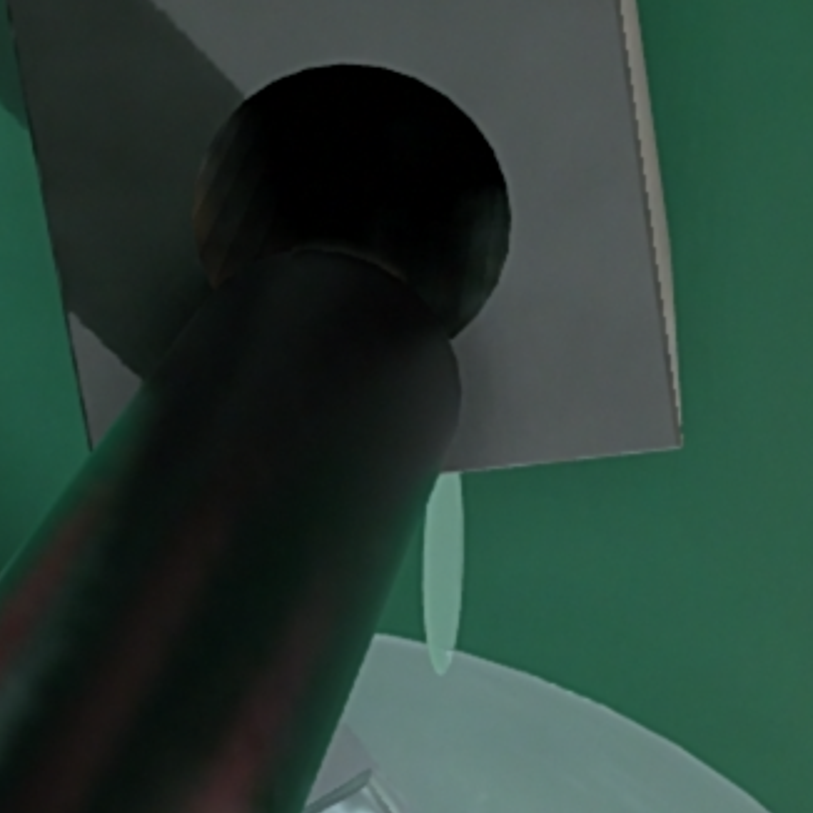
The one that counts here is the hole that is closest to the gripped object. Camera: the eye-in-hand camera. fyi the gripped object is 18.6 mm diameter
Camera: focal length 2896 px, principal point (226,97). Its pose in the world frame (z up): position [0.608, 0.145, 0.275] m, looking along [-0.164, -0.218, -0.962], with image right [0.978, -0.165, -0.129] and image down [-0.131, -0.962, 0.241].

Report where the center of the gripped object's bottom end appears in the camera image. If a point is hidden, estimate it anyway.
(321,382)

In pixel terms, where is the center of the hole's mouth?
(350,219)

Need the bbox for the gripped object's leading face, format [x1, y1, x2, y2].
[182, 245, 463, 517]

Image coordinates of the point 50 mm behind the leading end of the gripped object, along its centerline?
(137,708)

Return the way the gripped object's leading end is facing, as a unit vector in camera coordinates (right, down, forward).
[0.21, -0.22, 0.95]

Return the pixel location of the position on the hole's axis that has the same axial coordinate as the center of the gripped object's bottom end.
(348,226)

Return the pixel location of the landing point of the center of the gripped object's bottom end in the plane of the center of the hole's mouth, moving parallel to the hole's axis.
(324,374)

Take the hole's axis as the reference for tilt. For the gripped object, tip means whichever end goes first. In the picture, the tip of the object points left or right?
right

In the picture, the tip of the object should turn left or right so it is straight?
left

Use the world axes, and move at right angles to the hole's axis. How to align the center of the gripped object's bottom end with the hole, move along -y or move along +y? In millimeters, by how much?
+y, 10 mm

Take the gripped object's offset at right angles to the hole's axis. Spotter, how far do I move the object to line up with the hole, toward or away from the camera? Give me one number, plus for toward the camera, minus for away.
+11 mm

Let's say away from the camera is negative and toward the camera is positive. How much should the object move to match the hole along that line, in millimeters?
+11 mm

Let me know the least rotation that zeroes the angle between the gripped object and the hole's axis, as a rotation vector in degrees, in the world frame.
[2, 5, 0]

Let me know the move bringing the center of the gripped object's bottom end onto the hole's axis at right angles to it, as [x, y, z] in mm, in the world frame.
[3.4, 10.3, 0.0]

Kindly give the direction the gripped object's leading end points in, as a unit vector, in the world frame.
[0.08, -0.03, -1.00]
